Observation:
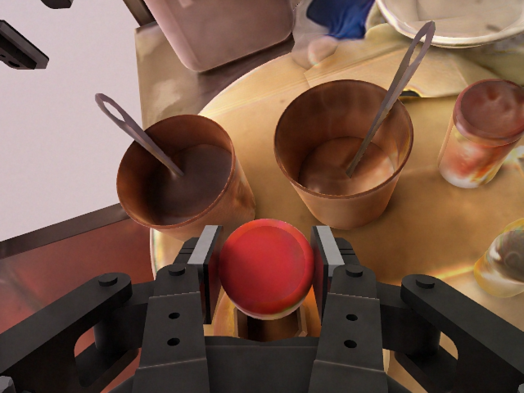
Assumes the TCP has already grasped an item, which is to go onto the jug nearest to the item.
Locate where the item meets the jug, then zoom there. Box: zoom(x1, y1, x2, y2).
zoom(160, 153, 400, 393)
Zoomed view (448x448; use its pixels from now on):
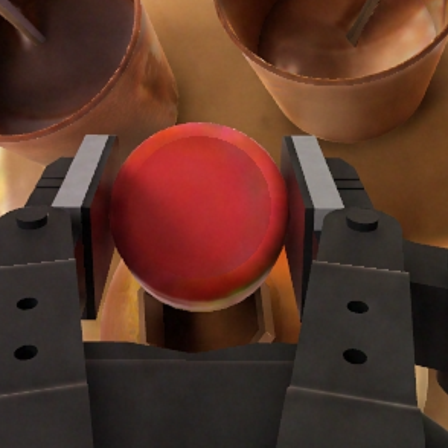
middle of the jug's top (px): (199, 311)
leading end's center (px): (200, 227)
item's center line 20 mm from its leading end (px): (199, 206)
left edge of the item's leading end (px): (119, 228)
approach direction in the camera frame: [0.24, 0.39, 0.89]
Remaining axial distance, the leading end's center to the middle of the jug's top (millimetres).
Can't tell exactly from nearly end-on: roughly 0 to 14 mm. A look from the side would settle it.
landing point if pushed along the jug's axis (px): (207, 234)
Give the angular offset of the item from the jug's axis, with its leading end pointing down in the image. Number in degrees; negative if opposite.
-1
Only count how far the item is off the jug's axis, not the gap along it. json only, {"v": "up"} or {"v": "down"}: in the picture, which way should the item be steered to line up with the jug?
{"v": "down"}
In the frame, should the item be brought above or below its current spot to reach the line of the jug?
Below
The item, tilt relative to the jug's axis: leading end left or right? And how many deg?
left, 13°
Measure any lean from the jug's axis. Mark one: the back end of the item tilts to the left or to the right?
right
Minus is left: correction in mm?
-1.9 mm
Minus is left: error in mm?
1.9 mm
